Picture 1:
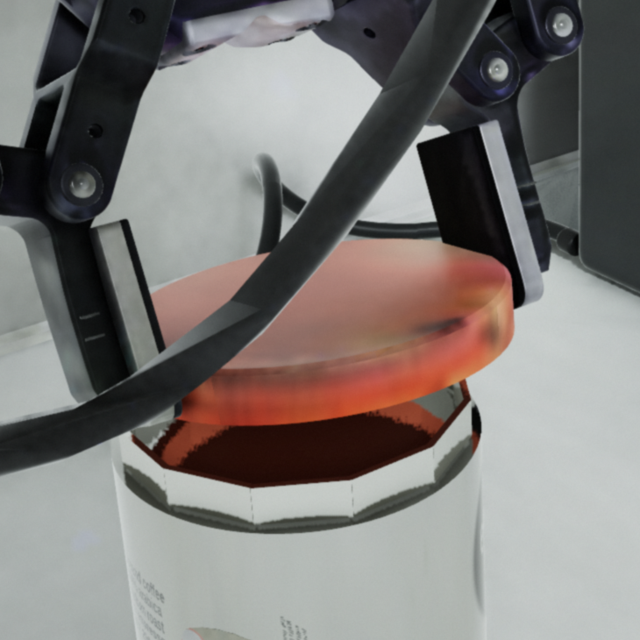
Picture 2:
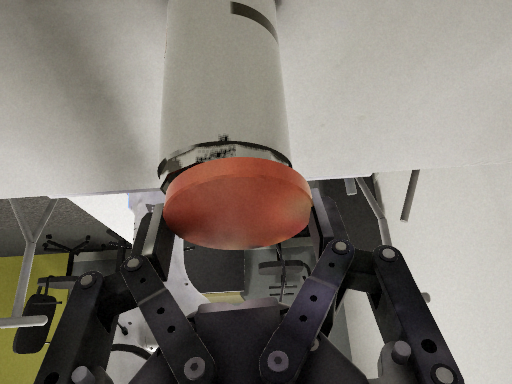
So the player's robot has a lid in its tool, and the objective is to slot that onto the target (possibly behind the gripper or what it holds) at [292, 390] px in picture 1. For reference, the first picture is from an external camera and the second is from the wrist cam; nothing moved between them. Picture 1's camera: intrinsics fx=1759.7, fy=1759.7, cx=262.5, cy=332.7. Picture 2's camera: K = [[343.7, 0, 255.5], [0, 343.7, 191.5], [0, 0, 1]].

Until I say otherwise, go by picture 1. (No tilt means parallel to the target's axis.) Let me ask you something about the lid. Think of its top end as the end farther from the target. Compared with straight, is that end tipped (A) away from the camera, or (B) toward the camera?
A
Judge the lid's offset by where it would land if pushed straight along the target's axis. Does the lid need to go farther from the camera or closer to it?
Closer to the camera, by 2.8 mm.
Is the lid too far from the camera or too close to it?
Too far from the camera, by 2.8 mm.
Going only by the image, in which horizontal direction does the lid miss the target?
Rightward
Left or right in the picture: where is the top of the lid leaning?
Left
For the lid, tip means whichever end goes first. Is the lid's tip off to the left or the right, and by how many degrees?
The right, 4°
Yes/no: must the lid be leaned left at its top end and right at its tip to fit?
no
